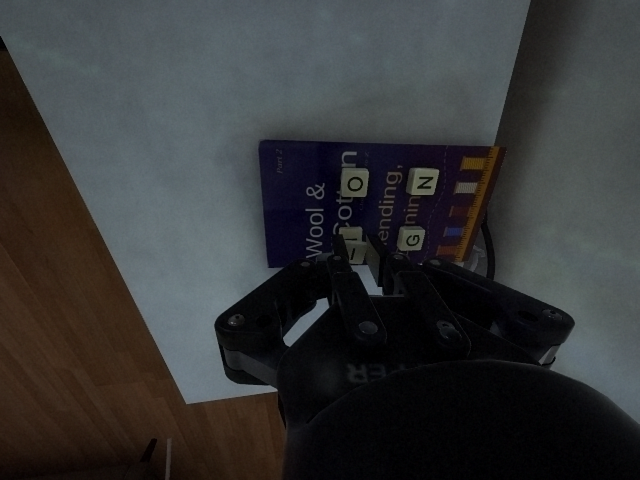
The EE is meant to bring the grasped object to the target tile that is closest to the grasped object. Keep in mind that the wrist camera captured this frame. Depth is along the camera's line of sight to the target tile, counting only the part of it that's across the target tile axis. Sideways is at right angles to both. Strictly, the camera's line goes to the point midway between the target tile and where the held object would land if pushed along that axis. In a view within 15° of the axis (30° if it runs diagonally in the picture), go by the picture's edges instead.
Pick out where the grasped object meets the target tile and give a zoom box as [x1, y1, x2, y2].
[300, 200, 400, 300]
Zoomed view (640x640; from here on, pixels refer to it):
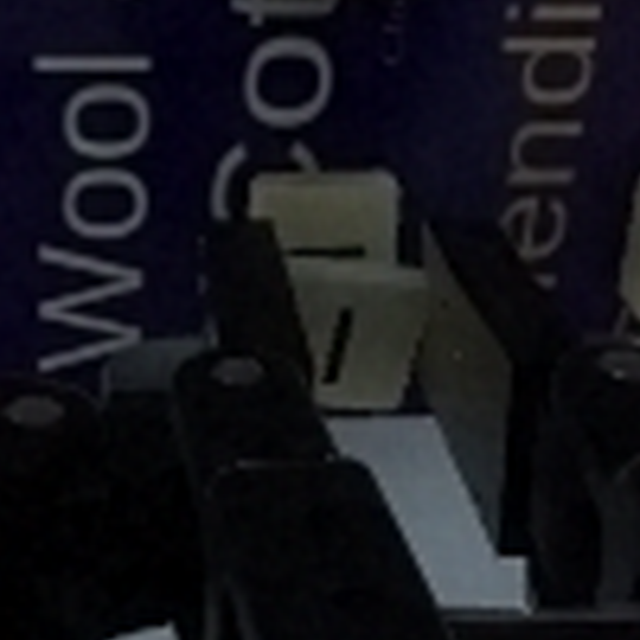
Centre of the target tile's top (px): (325, 252)
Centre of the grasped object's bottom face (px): (332, 325)
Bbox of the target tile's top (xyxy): [249, 180, 404, 321]
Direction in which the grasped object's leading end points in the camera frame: [-0.02, -0.55, 0.83]
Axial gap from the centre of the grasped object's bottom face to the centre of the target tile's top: 16.5 mm
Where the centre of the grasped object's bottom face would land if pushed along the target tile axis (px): (303, 267)
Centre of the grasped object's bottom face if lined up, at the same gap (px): (357, 309)

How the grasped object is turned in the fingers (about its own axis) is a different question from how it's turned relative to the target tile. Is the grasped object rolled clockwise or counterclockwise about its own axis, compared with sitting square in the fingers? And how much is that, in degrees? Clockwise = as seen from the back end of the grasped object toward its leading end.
7° clockwise

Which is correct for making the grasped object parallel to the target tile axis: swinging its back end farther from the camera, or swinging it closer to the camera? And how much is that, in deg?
5° closer

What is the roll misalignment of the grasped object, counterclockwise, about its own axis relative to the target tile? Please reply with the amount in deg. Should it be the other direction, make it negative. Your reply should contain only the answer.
-7

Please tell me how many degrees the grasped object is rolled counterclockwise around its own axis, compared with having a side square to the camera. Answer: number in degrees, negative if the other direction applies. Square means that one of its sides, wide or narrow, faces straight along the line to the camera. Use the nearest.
-22
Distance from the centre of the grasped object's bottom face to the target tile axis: 3.5 mm
